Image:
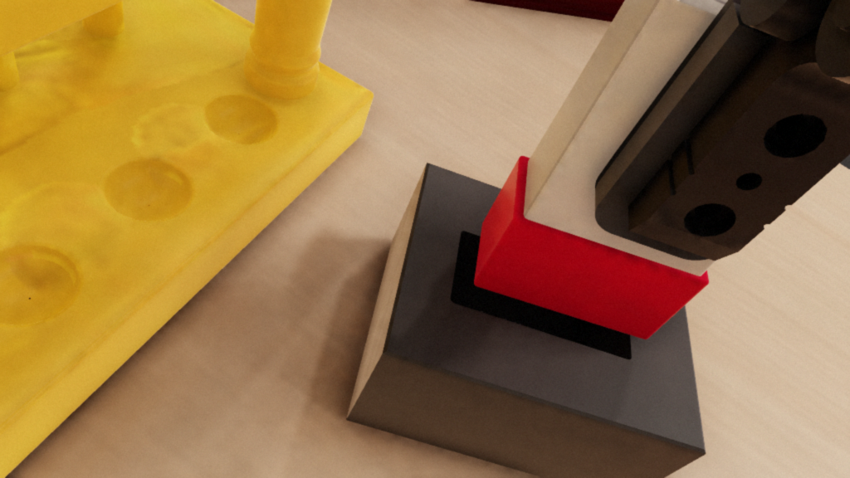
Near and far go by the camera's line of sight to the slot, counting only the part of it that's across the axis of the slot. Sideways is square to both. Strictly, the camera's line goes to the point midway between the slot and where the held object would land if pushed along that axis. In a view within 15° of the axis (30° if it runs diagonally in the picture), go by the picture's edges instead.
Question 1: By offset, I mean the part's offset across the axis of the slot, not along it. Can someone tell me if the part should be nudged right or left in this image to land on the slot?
It should be nudged left.
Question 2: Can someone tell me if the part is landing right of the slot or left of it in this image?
It's landing right of it.
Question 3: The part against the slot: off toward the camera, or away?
away
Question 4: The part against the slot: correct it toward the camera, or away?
toward the camera
